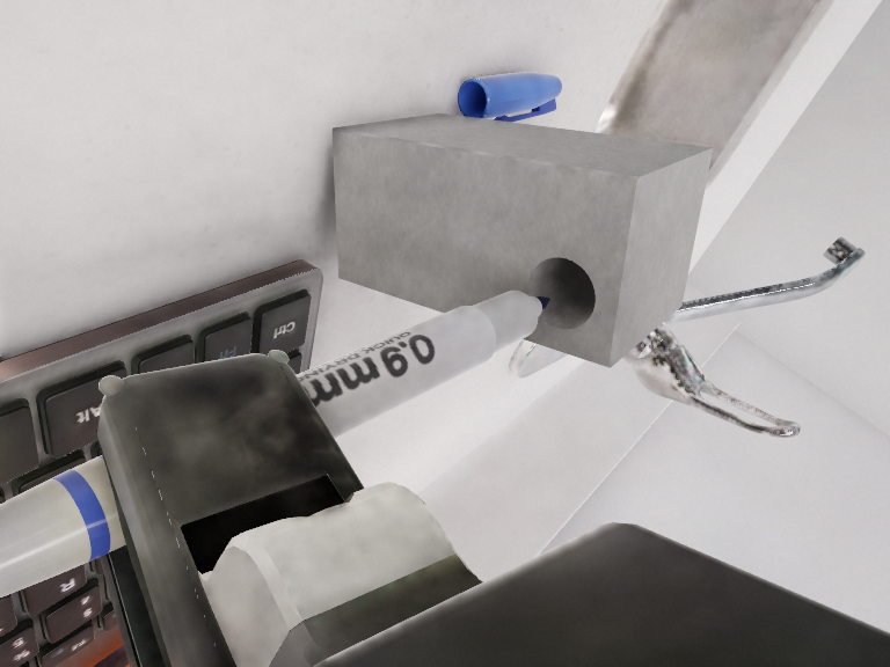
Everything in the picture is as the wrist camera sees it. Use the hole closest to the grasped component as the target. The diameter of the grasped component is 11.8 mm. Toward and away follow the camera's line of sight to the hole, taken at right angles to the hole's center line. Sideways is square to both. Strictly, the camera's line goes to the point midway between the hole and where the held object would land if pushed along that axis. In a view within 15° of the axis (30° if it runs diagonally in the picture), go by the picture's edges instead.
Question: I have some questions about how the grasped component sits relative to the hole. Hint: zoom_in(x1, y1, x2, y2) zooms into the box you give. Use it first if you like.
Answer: zoom_in(410, 230, 640, 460)
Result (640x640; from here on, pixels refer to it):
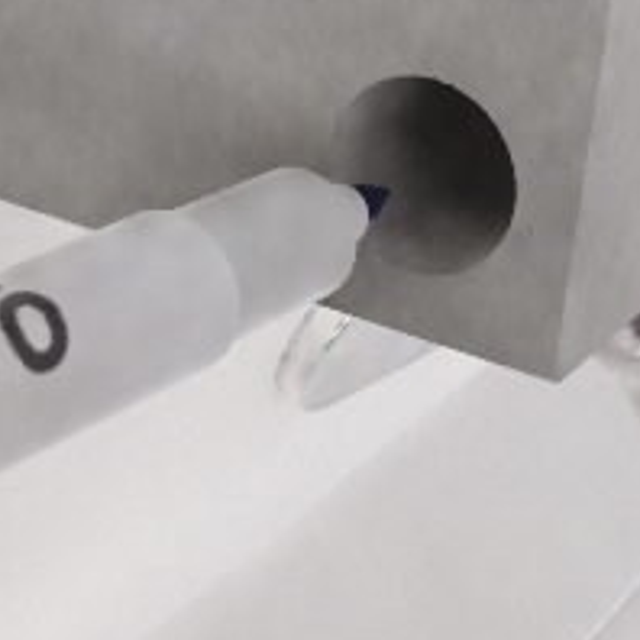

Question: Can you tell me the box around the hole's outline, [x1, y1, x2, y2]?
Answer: [329, 75, 515, 275]

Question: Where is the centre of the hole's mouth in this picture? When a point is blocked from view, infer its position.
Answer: (419, 177)

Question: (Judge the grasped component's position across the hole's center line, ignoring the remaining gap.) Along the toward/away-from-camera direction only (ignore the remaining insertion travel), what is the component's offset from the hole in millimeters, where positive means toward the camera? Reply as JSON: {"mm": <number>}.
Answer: {"mm": -1.7}

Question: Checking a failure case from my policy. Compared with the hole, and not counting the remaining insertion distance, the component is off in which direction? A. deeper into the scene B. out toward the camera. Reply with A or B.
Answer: A

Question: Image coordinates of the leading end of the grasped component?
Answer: (386, 192)

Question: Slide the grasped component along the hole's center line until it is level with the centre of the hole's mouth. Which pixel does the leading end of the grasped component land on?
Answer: (402, 183)

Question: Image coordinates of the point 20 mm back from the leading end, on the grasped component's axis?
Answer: (249, 255)

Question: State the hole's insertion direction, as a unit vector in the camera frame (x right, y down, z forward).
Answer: [0.60, -0.33, 0.73]

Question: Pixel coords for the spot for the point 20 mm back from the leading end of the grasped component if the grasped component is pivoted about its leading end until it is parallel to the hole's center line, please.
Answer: (253, 271)
